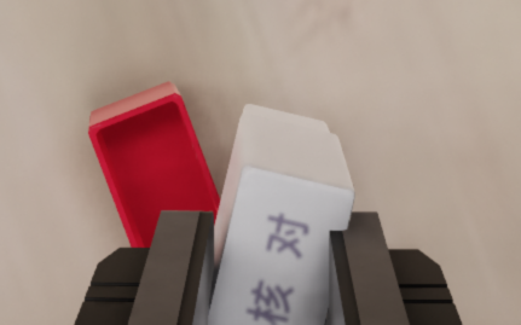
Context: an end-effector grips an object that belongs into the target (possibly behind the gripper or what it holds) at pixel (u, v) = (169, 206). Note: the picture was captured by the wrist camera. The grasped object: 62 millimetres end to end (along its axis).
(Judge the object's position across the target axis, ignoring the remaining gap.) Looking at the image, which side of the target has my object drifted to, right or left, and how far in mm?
Right, 16.3 mm

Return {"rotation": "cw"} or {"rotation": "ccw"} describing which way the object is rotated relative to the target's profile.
{"rotation": "cw"}

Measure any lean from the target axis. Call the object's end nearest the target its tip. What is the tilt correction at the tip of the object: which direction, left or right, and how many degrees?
Left, 7°
